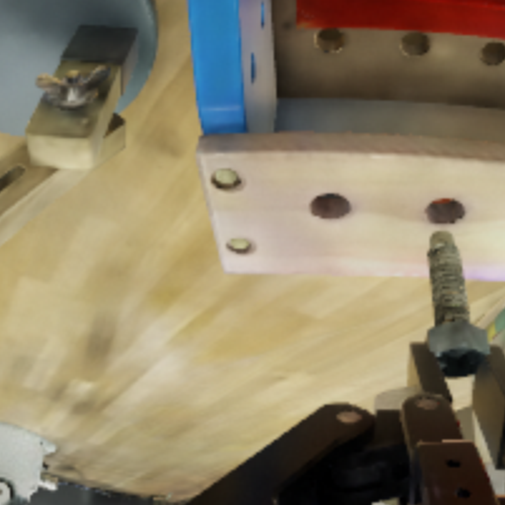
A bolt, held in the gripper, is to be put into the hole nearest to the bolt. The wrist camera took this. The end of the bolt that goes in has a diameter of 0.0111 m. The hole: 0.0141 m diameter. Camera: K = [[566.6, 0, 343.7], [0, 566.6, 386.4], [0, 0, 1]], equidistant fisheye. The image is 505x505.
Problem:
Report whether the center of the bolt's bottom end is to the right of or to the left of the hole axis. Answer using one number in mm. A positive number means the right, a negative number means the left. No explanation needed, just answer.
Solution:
-2.3
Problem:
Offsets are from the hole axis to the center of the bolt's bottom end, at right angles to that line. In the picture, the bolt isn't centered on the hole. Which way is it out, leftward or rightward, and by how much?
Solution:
Leftward, 2.3 mm
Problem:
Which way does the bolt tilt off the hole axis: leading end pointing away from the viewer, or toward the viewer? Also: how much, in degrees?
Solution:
5 degrees away
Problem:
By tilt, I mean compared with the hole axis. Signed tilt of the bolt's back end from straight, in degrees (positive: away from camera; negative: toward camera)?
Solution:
-5°
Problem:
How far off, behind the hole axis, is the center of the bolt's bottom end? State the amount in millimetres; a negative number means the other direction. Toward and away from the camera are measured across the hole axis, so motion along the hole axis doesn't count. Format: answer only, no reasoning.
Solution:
0.2
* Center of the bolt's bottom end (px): [441, 237]
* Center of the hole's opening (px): [444, 212]
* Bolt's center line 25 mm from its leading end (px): [449, 294]
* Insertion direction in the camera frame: [0.00, -0.92, 0.39]
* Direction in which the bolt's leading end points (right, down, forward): [0.00, -0.88, 0.47]
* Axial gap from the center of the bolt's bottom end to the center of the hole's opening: 11.2 mm
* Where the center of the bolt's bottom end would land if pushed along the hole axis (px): [438, 213]
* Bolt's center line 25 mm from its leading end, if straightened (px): [448, 298]
